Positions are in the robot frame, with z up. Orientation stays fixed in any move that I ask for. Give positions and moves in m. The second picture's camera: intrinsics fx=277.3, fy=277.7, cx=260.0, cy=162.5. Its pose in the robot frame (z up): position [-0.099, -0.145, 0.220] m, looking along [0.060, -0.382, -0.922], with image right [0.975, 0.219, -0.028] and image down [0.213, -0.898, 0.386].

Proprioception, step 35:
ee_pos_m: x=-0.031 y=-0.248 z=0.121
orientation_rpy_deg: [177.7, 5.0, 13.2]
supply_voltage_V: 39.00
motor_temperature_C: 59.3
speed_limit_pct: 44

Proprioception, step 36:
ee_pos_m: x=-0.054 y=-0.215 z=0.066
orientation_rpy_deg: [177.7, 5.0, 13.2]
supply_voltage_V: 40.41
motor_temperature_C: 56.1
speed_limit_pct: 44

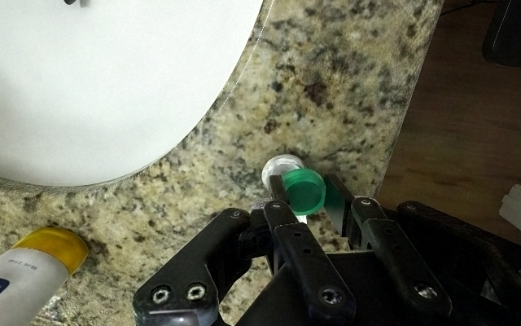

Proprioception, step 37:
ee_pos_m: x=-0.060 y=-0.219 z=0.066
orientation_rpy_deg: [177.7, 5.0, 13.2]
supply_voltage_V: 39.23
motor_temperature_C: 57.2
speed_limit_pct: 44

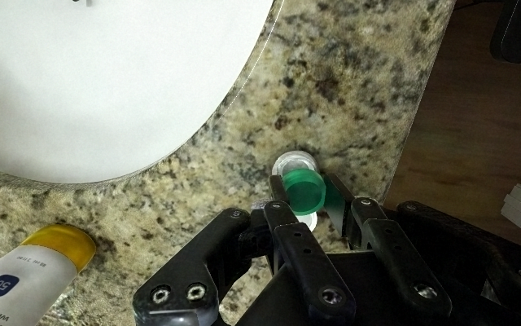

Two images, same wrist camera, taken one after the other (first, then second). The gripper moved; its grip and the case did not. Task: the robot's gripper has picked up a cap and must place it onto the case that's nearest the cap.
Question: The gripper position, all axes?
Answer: x=-0.060 y=-0.219 z=0.066

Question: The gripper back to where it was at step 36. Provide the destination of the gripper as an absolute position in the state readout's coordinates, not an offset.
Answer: x=-0.054 y=-0.215 z=0.066

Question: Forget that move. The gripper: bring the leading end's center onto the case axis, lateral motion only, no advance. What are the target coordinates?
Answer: x=-0.063 y=-0.215 z=0.066
